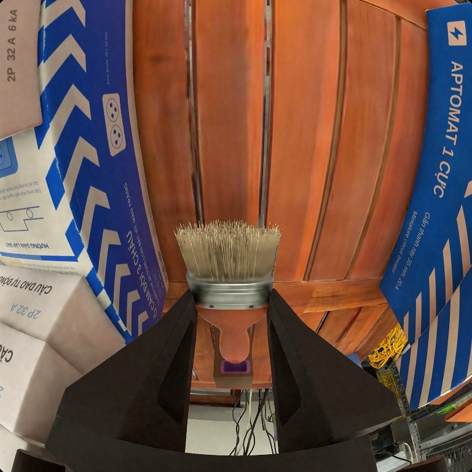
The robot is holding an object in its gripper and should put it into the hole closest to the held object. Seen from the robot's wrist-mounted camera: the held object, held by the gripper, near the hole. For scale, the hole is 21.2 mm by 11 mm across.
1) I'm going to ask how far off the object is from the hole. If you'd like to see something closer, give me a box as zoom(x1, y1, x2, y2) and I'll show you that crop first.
zoom(210, 300, 310, 400)
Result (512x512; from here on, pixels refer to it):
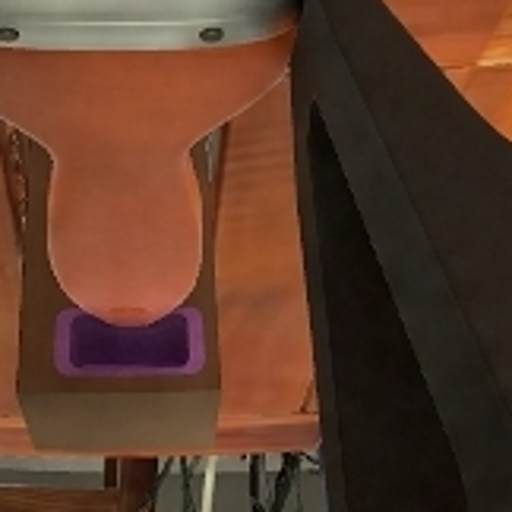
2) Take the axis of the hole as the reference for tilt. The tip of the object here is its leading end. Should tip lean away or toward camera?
toward
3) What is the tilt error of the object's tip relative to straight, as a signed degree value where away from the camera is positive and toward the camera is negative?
+9.1°
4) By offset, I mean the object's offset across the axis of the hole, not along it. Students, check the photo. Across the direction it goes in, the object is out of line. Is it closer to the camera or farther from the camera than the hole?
Farther
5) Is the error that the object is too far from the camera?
Yes
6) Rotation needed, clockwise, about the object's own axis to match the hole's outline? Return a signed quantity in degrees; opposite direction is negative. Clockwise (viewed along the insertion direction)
-1.0
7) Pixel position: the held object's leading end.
[130, 308]
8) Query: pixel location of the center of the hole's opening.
[129, 341]
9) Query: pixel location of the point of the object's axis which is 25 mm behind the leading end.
[127, 270]
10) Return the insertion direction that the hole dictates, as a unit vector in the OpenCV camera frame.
[0.02, 0.82, 0.58]
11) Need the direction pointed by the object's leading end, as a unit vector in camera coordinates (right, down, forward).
[0.01, 0.71, 0.70]
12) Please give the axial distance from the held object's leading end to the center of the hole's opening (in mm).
5.8
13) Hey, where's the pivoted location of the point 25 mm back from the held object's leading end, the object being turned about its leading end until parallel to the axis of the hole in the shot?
[127, 248]
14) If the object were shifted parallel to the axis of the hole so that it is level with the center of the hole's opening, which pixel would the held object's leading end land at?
[130, 320]
